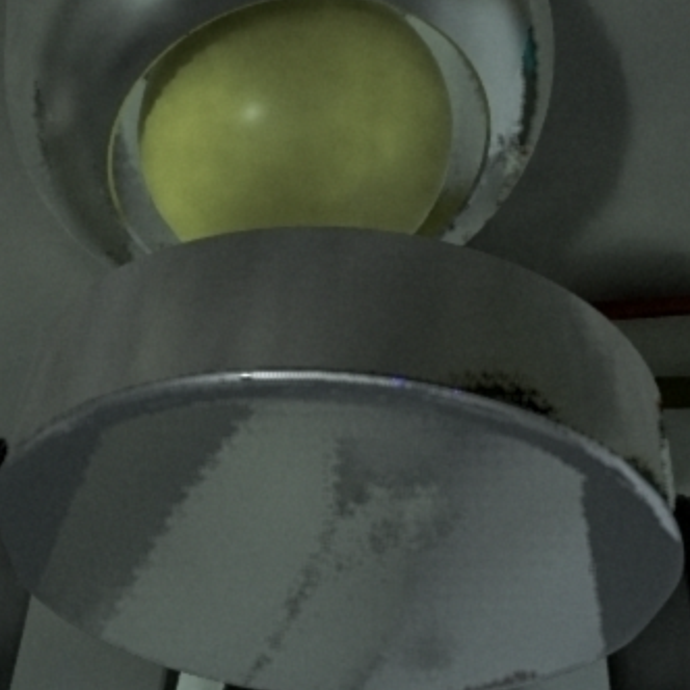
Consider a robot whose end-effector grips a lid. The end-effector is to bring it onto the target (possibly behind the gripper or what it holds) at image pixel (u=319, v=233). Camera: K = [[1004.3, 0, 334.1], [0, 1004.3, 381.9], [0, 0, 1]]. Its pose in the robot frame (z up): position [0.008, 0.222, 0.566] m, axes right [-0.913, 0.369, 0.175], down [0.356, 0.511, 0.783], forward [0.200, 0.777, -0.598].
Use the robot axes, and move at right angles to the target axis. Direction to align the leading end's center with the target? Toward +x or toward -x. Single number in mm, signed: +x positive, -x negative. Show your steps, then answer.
Move to the right ≈ 3.0 mm, along [-0.97, 0.24, 0.00]
Move away from the viewer ≈ 2.7 mm, along [0.24, 0.97, 0.00]
x: 3.0 × -0.97 + 2.7 × 0.24 = -2.3 mm
Final answer: -2.3

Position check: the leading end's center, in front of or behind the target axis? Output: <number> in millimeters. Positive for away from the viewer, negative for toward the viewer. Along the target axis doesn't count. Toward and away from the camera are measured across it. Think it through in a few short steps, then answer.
Leading end at (341, 450), target at (319, 233)
Gap along the axis ≈ 33.7 mm
Pushed straight on, it lands at (291, 223)
Its miss has a component of 15.7 px toward the viewer
Scale that way ≈ 5.86 px/mm
Offset = 15.7 / 5.86 = 2.7 mm
Final answer: -2.7

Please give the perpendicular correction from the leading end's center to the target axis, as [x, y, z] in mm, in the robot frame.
[-2.3, 3.3, 0.0]

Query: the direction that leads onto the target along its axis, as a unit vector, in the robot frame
[0.00, 0.00, -1.00]

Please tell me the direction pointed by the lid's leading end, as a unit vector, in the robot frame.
[-0.23, 0.09, -0.97]

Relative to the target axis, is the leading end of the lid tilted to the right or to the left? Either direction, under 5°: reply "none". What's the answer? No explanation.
right

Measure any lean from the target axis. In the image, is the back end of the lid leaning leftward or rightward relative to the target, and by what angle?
Leftward, 14°
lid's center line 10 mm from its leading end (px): (333, 537)
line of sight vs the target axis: 45°
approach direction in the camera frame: [-0.17, -0.78, 0.60]
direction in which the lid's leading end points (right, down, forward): [0.07, -0.80, 0.60]
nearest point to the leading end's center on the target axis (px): (372, 458)
